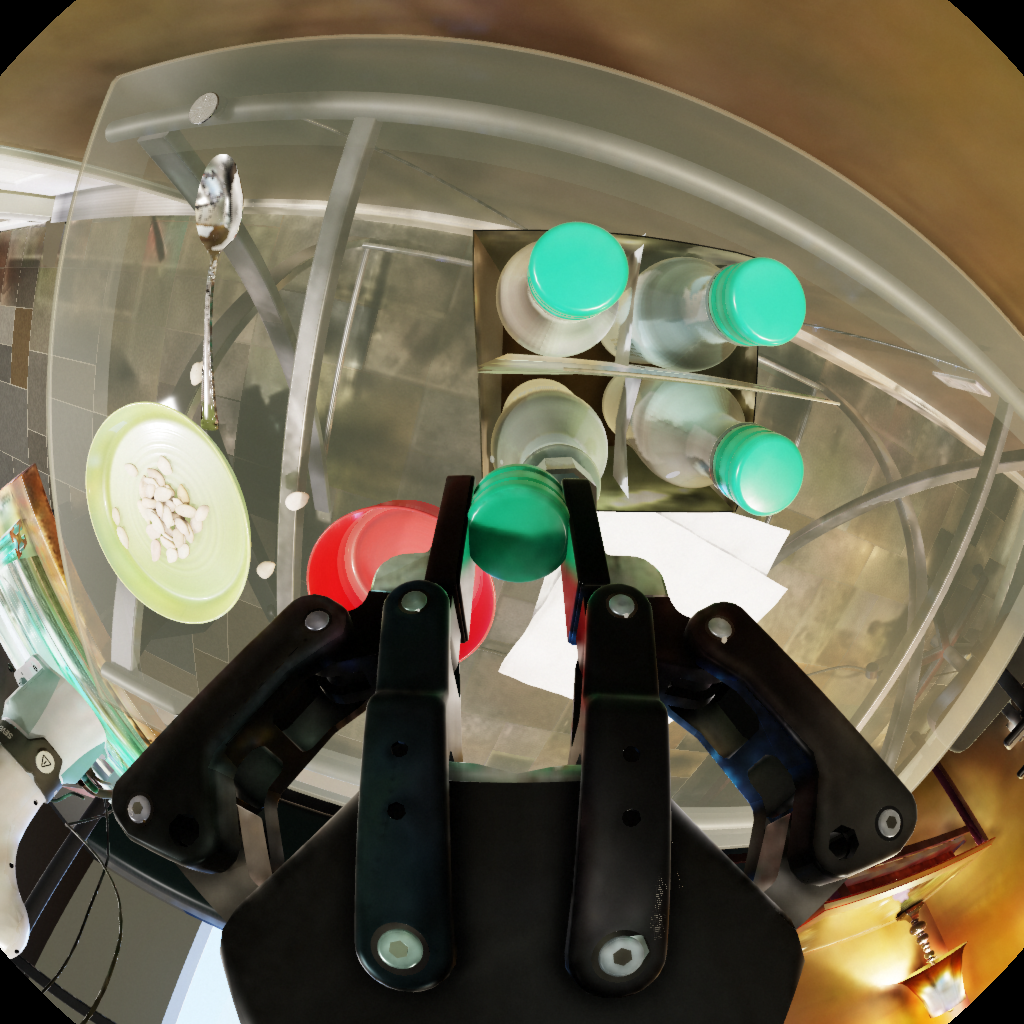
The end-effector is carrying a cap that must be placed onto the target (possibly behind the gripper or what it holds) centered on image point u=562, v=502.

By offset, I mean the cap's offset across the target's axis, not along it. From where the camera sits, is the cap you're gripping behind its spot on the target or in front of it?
In front
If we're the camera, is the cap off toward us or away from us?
toward us
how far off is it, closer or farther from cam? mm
closer, 2 mm
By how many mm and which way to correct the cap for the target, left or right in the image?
12 mm right
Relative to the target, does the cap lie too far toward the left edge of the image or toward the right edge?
It lies too far toward the left edge.
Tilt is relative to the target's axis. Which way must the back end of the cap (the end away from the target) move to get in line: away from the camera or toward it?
Toward it
